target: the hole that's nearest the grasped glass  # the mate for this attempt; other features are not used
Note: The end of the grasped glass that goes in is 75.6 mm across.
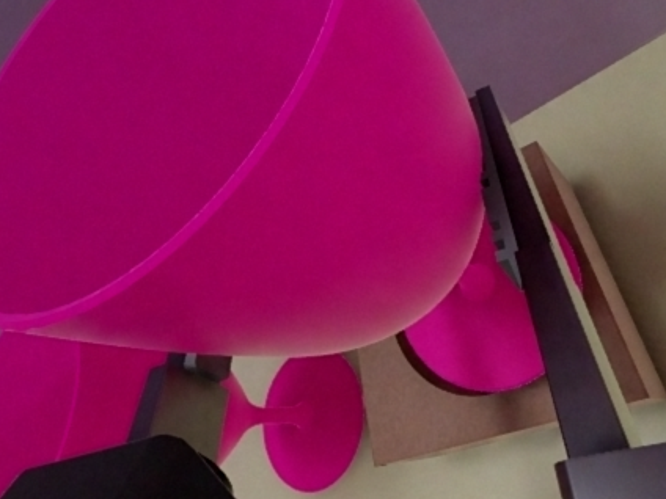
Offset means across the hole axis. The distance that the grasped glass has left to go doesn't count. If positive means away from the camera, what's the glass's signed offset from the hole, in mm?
-11.1 mm
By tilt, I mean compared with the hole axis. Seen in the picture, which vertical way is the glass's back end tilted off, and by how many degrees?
Up, 3°
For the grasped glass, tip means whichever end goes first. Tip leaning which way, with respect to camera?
Away from the camera.
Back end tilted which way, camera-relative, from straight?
Toward the camera.
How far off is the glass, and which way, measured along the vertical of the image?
6.6 mm toward the top
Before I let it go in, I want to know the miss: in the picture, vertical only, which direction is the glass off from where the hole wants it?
Up
